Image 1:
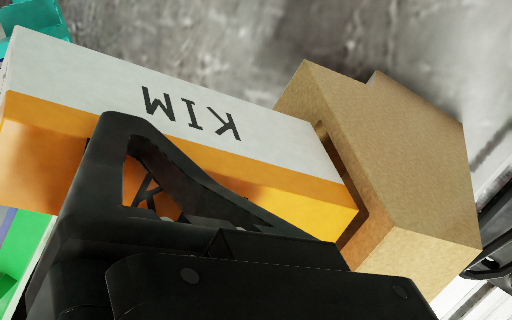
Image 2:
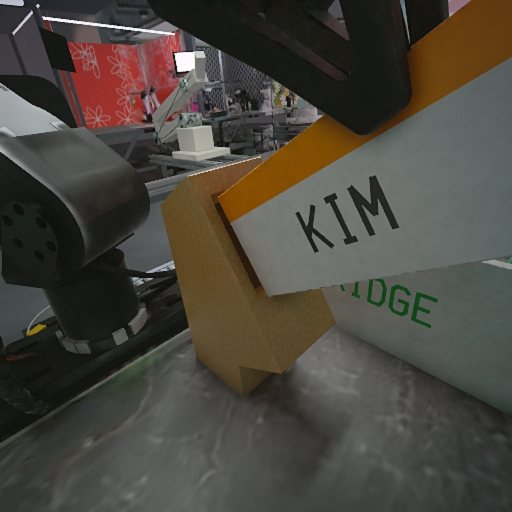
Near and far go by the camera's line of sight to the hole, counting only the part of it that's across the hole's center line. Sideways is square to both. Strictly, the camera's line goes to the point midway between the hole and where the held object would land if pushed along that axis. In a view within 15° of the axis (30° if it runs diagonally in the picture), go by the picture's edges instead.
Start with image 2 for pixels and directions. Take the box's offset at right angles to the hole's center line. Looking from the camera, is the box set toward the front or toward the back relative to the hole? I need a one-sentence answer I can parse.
It is set toward the back.

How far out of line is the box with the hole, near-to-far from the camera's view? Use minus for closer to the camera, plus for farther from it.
+1.5 mm

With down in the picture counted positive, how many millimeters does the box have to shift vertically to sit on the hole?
-1.2 mm

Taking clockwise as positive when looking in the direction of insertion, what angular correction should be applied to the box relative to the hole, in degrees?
2°
